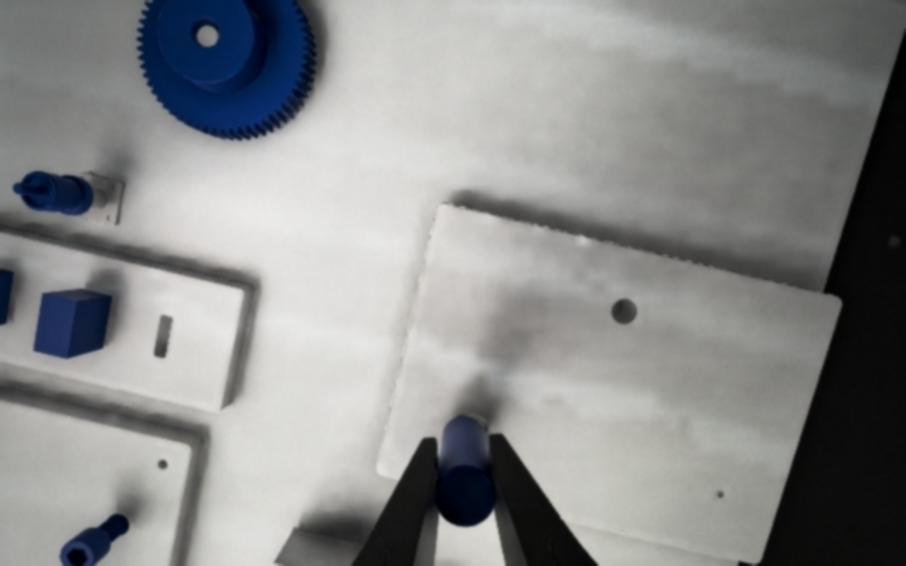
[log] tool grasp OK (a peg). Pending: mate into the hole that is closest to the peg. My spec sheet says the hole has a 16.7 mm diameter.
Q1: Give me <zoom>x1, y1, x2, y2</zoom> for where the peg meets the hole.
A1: <zoom>390, 366, 590, 566</zoom>
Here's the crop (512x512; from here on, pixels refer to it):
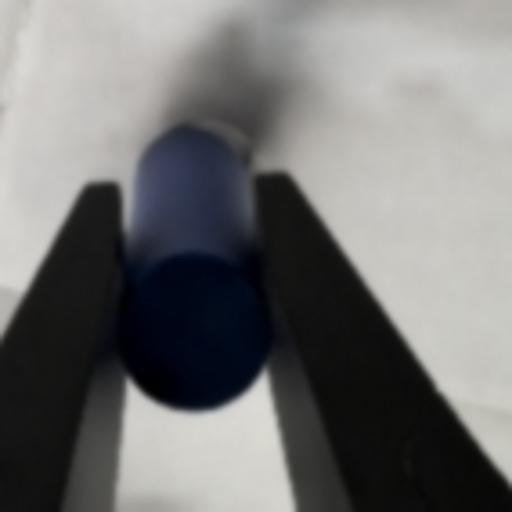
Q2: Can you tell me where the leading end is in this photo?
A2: [190, 182]
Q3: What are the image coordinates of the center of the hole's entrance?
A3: [203, 176]
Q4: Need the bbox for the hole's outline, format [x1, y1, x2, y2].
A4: [146, 120, 261, 232]
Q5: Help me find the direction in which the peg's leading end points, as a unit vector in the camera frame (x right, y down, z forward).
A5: [0.02, 0.03, 1.00]
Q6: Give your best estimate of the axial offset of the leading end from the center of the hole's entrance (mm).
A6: 2.5
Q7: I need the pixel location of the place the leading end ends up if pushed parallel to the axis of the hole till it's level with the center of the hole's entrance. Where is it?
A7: [189, 175]
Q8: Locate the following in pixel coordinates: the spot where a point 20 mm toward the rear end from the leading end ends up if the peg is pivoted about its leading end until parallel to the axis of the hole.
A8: [190, 250]
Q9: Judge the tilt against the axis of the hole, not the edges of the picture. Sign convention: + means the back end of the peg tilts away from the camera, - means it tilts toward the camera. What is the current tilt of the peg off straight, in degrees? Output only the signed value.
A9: -7
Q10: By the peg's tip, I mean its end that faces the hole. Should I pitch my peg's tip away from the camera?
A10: No.
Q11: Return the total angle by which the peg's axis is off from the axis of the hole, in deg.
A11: 7
